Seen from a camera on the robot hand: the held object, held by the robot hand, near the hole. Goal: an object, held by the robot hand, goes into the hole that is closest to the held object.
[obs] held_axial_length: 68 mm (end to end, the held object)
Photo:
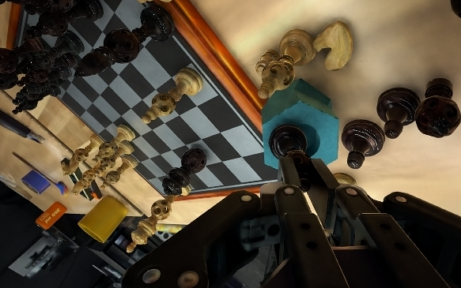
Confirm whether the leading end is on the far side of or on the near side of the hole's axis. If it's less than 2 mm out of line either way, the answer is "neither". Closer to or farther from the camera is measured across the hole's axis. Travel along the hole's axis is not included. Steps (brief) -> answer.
Leading end at [286, 141], hole at [300, 142]
Gap along the axis ≈ 2.7 mm
Pushed straight in, it lands at [286, 139]
Its miss has a component of 6.9 px to the near side
Scale that way ≈ 1.21 px/mm
Offset = 6.9 / 1.21 = 5.7 mm
So: near side
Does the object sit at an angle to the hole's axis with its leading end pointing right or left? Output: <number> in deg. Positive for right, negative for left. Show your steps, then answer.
Leading end at [286, 141]
50 mm back along its center line: [297, 173]
If it were straight, that would be at [295, 174]
The difference has a component of 2.5 px right
At about 1.71 px/mm, that's 2.5 / 1.71 = 1.5 mm
Its rear end leans asin(1.5 / 50) = 2° that way, so its leading end points left
So: -2
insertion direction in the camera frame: [0.01, -0.37, 0.93]
